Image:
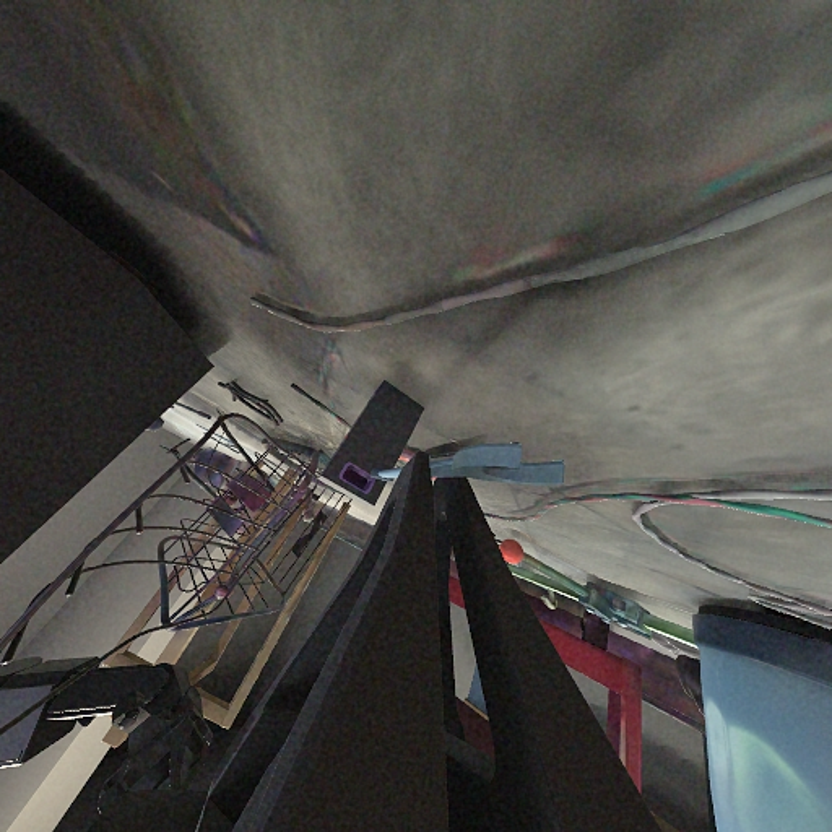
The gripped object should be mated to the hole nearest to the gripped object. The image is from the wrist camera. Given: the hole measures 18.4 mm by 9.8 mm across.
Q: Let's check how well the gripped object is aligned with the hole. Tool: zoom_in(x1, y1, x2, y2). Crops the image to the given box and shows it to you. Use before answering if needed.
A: zoom_in(310, 400, 480, 570)
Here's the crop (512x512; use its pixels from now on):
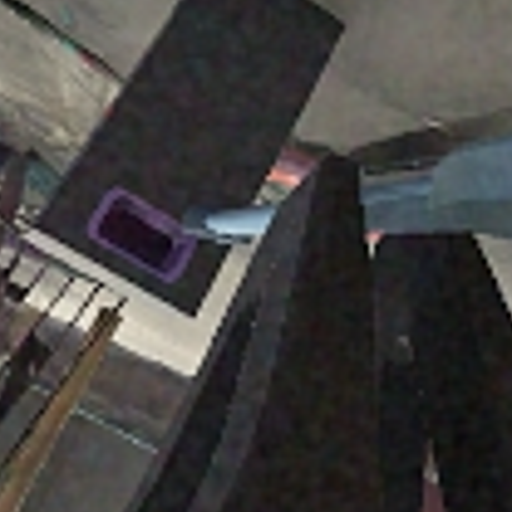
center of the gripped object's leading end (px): (211, 226)
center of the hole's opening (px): (143, 234)
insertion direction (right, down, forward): [-0.43, 0.28, 0.86]
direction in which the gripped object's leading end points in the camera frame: [-0.34, 0.23, 0.91]
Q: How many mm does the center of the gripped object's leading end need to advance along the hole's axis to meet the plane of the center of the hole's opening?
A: Hard to tell when looking along the axis: probably 7 to 26 mm. A look from the side would help.
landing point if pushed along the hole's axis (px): (189, 232)
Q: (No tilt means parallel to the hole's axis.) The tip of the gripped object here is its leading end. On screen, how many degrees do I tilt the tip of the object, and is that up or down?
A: 2°, down
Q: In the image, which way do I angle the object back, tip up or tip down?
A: Tip down
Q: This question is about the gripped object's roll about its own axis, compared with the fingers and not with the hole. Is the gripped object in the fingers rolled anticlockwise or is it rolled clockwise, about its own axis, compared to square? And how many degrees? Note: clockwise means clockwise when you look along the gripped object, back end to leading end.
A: 5° anticlockwise
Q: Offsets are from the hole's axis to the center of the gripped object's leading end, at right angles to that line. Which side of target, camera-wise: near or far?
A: Far.
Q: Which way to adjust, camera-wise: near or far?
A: Near.
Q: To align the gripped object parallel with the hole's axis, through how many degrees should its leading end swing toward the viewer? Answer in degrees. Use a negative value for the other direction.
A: 6
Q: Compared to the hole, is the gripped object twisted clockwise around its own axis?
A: no
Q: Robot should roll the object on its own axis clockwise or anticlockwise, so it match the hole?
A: clockwise
